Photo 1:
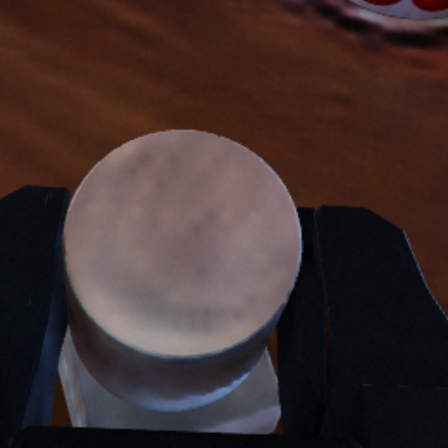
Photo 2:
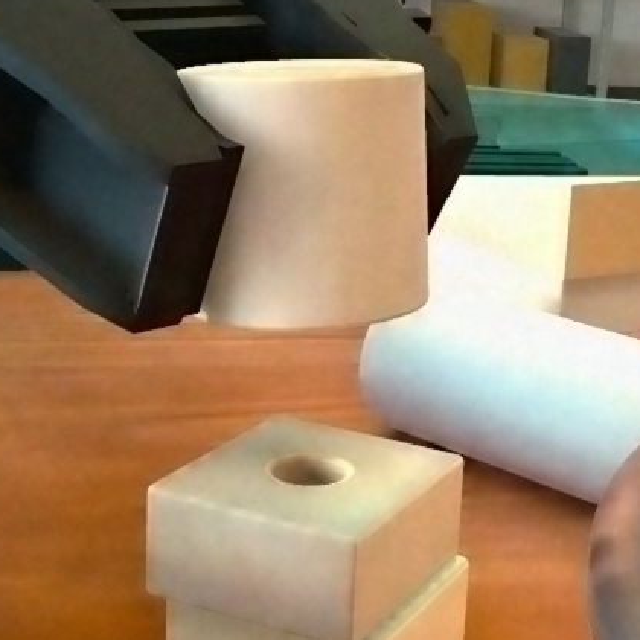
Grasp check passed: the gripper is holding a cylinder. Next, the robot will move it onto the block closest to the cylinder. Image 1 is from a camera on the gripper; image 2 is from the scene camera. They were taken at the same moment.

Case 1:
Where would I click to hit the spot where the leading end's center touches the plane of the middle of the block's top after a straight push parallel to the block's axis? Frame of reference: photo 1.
(166, 359)

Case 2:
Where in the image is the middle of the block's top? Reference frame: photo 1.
(168, 347)

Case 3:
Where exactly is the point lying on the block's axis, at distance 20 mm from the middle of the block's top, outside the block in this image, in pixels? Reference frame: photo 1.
(173, 298)

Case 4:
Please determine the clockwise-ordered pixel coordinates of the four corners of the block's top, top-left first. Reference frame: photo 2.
(142, 486), (275, 412), (467, 454), (358, 540)

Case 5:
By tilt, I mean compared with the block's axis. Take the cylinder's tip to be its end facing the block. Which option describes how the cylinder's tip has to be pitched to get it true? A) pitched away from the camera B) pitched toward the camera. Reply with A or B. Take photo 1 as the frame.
B

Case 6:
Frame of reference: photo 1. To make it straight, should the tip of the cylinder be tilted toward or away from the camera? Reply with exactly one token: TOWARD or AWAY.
TOWARD

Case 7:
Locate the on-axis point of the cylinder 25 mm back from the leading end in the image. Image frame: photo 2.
(301, 103)

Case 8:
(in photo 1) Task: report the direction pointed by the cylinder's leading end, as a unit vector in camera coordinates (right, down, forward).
[-0.15, 0.50, 0.85]

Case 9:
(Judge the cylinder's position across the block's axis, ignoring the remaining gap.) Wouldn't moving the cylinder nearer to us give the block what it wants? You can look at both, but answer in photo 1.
No

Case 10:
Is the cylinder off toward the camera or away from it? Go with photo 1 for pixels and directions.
toward

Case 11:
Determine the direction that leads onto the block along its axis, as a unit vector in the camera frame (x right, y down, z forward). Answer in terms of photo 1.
[-0.13, 0.59, 0.80]

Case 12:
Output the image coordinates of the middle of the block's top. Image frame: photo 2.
(312, 469)

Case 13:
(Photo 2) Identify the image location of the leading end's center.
(309, 303)

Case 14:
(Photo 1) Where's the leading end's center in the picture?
(171, 307)

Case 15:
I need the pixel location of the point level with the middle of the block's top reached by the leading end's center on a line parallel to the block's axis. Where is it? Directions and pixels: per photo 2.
(303, 464)
